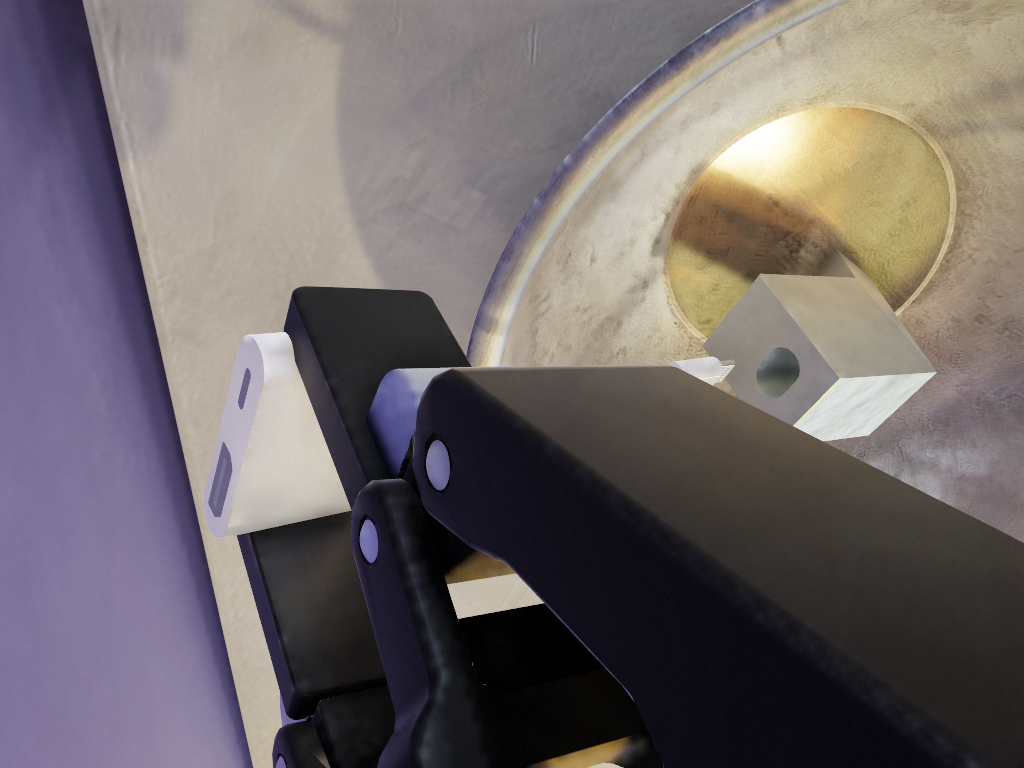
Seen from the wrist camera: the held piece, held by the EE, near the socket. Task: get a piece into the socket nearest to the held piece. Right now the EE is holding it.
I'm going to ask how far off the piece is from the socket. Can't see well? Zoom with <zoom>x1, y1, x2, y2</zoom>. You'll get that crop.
<zoom>640, 250, 850, 460</zoom>
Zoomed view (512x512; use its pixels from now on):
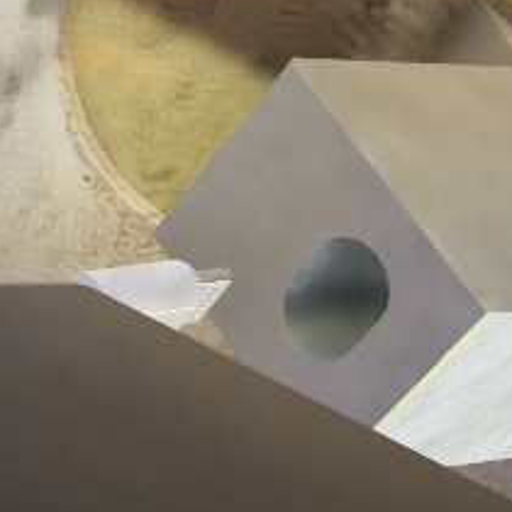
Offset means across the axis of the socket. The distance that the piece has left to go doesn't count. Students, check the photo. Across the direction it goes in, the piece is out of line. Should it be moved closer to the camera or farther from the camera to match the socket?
Farther
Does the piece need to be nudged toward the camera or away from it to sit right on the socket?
Away from it
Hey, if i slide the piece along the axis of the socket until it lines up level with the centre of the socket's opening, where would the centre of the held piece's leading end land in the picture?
(363, 287)
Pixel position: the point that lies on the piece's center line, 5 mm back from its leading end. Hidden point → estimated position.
(179, 300)
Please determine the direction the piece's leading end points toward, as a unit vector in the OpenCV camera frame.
[0.77, -0.10, 0.63]
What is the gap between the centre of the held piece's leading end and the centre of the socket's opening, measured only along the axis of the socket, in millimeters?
21.6
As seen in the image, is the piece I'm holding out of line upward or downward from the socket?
upward
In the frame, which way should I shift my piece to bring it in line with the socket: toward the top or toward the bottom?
bottom
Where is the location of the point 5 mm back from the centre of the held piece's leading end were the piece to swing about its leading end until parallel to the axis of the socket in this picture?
(177, 296)
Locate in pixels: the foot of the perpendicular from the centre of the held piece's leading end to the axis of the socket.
(186, 307)
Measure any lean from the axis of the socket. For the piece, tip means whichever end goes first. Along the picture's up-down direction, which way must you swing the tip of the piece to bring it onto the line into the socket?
Downward
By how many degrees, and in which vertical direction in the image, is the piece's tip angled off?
4° up
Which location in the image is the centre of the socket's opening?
(335, 299)
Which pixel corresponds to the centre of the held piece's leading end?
(214, 294)
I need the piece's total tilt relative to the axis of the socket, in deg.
5
